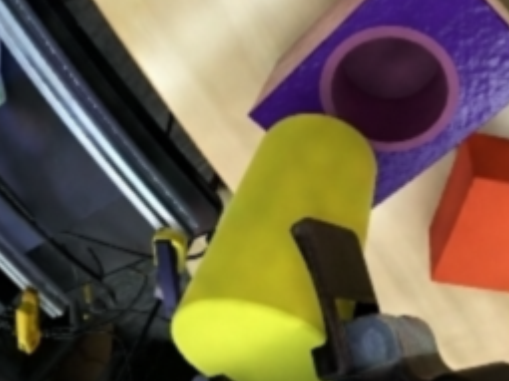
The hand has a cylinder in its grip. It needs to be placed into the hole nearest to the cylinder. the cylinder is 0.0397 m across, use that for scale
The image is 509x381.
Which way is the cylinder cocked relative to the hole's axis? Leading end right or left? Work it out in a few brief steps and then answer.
Leading end at (316, 163)
50 mm back along its center line: (281, 275)
If it were straight, that would be at (288, 273)
The difference has a component of 6.6 px left
At about 3.94 px/mm, that's 6.6 / 3.94 = 1.7 mm
Its back end leans asin(1.7 / 50) = 2° that way, so its leading end points right
Answer: Right
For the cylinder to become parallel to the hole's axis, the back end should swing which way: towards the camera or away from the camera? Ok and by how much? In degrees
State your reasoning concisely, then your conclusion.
Leading end at (316, 163)
50 mm back along its center line: (281, 275)
If it were straight, that would be at (288, 273)
The difference has a component of 3.1 px away from the camera
At about 2.57 px/mm, that's 3.1 / 2.57 = 1.2 mm
Its back end leans asin(1.2 / 50) = 1° that way, so its leading end points towards the camera
Answer: Towards, 1°
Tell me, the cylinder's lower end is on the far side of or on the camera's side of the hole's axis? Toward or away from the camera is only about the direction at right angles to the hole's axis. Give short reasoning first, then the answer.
Leading end at (316, 163), hole at (389, 92)
Gap along the axis ≈ 21.0 mm
Pushed straight in, it lands at (325, 131)
Its miss has a component of 48.0 px away from the camera
Scale that way ≈ 2.46 px/mm
Offset = 48.0 / 2.46 = 19.5 mm
Answer: Far side
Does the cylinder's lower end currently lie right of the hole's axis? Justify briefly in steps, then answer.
Leading end at (316, 163), hole at (389, 92)
Gap along the axis ≈ 21.0 mm
Pushed straight in, it lands at (325, 131)
Its miss has a component of 57.9 px left
Scale that way ≈ 2.82 px/mm
Offset = 57.9 / 2.82 = 20.5 mm
Answer: No
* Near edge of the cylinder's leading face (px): (322, 112)
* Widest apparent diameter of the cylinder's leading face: 120 px
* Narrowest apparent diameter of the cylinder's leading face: 95 px
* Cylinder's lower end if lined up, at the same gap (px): (388, 122)
